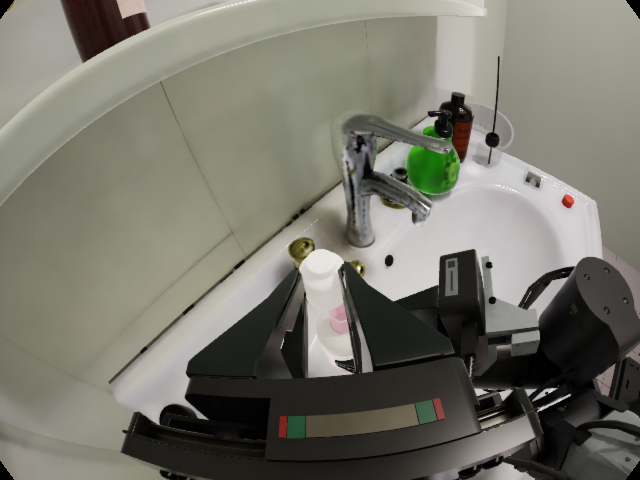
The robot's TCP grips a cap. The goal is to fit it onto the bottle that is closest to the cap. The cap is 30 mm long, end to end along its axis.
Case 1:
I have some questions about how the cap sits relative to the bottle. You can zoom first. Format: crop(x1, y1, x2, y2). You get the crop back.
crop(270, 250, 380, 360)
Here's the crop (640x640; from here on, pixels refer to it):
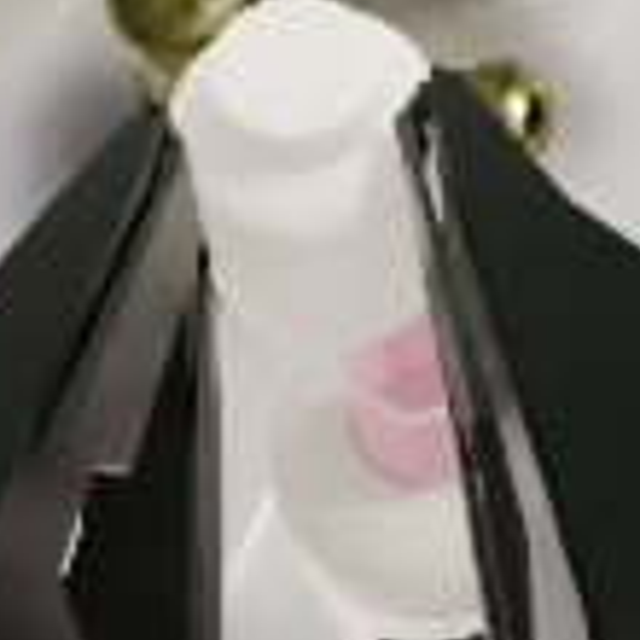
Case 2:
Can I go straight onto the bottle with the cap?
Not yet. Move the cap 6 mm right and 2 mm away from the camera. Then slide it straight on.
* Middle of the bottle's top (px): (417, 352)
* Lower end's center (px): (329, 237)
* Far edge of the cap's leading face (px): (310, 135)
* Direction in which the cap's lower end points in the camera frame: [0.13, 0.63, 0.77]
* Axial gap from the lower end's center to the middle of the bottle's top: 33 mm
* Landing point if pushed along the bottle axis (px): (364, 380)
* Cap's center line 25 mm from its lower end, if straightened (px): (293, 89)
